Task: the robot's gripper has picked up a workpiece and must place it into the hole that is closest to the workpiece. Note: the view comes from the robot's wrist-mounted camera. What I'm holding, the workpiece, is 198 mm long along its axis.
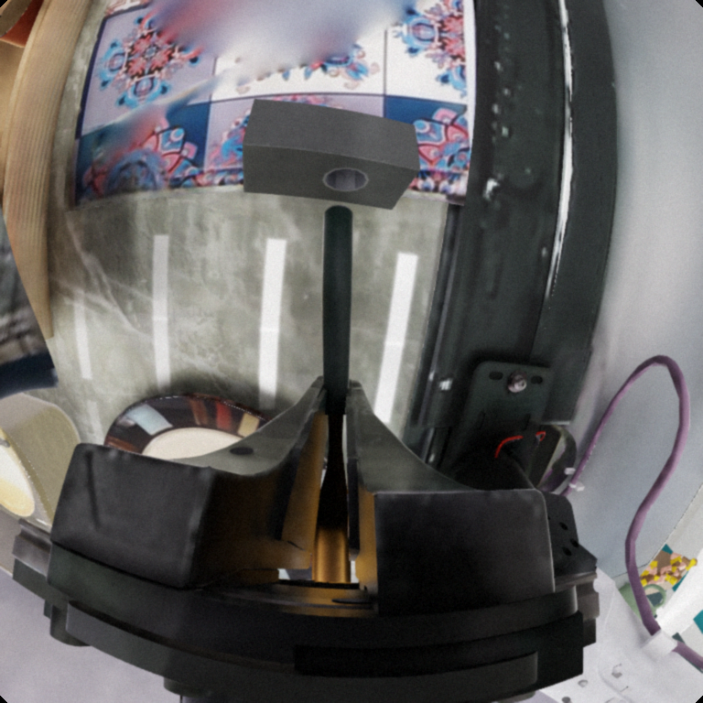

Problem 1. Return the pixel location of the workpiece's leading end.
(338, 208)

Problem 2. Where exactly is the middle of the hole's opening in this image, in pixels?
(345, 180)

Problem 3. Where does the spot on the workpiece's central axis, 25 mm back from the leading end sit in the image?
(337, 257)

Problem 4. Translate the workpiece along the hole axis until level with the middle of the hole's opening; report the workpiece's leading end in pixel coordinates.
(339, 193)

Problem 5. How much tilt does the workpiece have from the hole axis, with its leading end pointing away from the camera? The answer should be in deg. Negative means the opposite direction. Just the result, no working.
0

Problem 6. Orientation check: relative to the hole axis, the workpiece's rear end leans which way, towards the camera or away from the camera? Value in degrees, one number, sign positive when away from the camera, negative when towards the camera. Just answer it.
0

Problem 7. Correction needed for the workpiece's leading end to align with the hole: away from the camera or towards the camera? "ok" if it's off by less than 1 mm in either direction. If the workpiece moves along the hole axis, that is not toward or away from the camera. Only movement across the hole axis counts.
towards

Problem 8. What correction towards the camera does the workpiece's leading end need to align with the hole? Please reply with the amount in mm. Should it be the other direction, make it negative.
10.7

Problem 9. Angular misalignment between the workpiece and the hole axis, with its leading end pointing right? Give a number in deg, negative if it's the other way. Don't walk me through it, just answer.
0

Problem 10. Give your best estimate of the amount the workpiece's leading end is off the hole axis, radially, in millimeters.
11.0
